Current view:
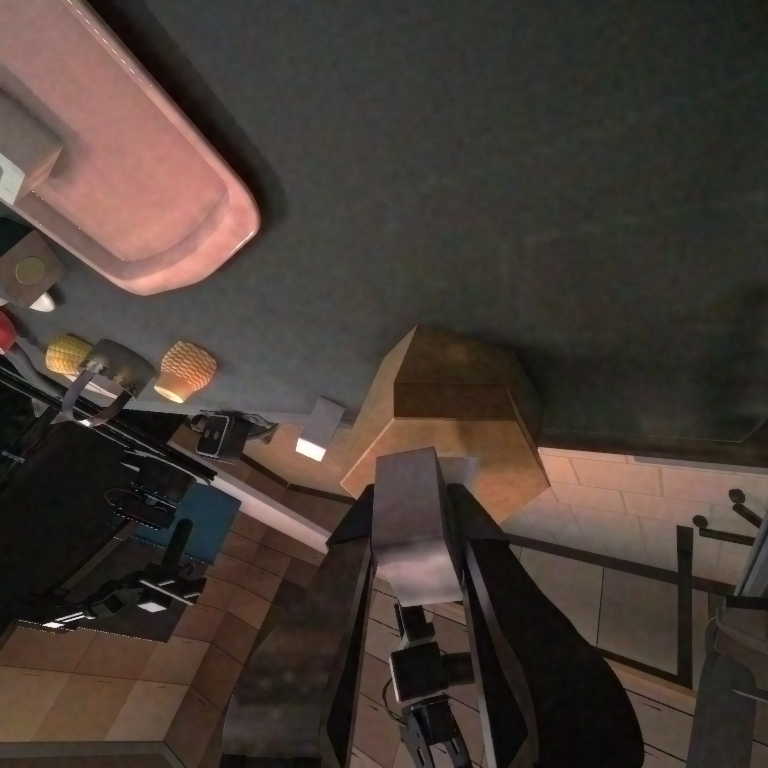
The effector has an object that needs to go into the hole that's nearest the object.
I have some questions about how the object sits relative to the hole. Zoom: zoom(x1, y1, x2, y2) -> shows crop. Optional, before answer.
zoom(220, 290, 600, 670)
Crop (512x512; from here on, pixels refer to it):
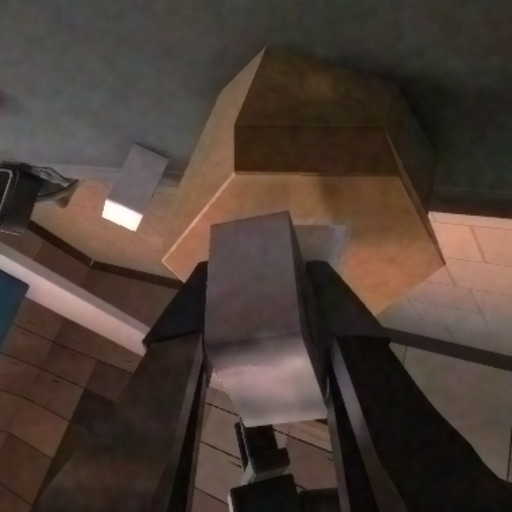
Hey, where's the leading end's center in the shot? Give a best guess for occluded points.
[264, 259]
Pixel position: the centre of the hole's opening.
[303, 263]
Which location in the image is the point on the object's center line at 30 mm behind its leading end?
[270, 359]
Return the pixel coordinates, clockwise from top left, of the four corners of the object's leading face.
[210, 221], [287, 207], [313, 293], [245, 304]
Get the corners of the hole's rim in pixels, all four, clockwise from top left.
[271, 224], [347, 225], [331, 298], [264, 297]
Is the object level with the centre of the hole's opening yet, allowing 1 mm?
No
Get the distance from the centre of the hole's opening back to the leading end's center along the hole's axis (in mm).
15.4 mm
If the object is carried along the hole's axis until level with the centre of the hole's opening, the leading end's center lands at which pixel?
[262, 218]
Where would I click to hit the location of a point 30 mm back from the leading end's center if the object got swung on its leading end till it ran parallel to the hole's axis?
[271, 362]
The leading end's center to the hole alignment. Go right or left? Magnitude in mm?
Right, 11.5 mm
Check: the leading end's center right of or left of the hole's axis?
Left
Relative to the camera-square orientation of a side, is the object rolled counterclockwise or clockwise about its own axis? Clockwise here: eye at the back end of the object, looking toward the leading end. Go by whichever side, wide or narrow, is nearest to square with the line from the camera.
Counterclockwise
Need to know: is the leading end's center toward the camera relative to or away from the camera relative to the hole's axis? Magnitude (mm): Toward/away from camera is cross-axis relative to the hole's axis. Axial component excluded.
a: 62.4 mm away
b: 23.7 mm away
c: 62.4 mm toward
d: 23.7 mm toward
d
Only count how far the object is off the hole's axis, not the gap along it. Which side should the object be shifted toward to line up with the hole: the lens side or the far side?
the far side
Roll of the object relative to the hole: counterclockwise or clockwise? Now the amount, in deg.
Counterclockwise, 16 degrees
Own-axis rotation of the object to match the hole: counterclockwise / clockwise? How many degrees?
Clockwise, 16 degrees
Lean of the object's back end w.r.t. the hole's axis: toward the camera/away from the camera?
Toward
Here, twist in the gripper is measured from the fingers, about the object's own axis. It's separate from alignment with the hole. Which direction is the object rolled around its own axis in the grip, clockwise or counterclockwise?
Counterclockwise
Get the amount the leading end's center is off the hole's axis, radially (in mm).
26.3 mm
